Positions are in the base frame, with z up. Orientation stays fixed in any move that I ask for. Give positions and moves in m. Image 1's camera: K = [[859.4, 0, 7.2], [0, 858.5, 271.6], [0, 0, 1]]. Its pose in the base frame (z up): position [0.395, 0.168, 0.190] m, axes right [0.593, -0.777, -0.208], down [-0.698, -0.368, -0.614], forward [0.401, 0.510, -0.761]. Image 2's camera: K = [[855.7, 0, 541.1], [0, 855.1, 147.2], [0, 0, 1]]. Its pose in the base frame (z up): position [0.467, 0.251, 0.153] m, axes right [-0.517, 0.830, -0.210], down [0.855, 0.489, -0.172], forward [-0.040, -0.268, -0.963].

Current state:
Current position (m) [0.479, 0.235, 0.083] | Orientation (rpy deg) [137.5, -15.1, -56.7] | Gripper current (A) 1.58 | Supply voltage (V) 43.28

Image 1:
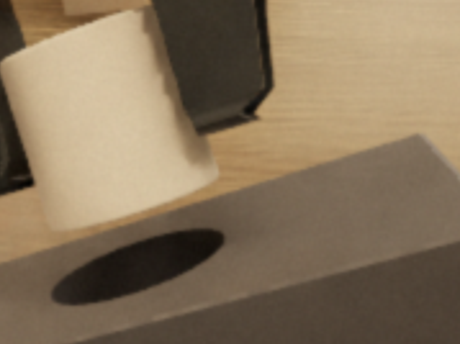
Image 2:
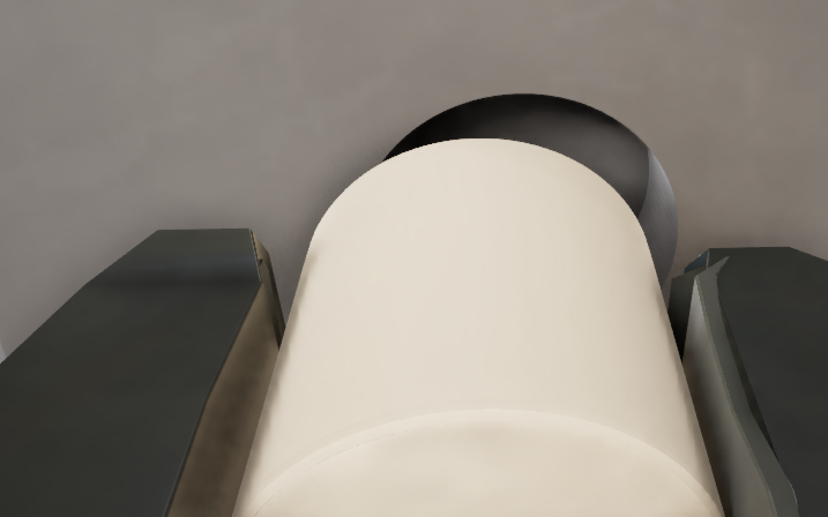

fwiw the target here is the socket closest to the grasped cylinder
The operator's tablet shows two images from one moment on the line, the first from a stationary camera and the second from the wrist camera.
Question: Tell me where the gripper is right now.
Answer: [0.479, 0.235, 0.083]
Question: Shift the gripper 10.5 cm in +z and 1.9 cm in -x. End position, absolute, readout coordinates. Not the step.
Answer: [0.460, 0.235, 0.188]
